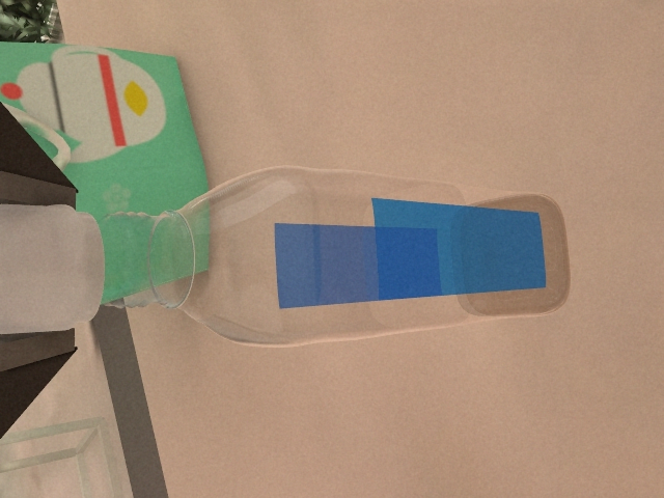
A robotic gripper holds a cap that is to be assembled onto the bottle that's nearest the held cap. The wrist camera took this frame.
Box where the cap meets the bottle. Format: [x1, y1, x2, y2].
[0, 150, 220, 370]
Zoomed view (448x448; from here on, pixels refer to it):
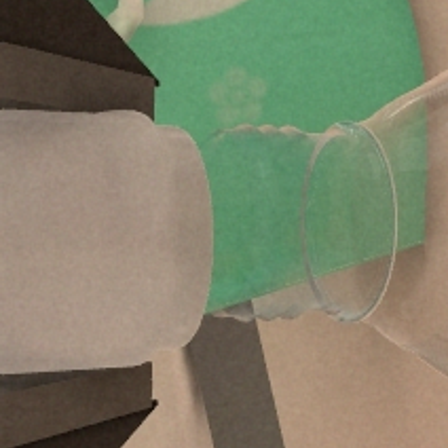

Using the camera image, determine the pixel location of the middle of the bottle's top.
x=233, y=223

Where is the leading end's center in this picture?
x=175, y=237

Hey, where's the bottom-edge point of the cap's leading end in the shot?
x=176, y=349

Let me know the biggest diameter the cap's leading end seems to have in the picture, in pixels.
223 px

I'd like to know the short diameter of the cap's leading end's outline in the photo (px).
72 px

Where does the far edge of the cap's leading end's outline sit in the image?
x=142, y=237

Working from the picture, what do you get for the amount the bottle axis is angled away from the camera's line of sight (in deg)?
70.0°

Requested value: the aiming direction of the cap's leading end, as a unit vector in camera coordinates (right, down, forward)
[0.76, 0.00, 0.65]

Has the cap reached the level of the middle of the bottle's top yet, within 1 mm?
No

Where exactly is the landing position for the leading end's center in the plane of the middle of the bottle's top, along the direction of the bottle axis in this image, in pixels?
x=234, y=236

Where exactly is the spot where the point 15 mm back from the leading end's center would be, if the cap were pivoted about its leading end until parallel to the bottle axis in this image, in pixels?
x=48, y=239
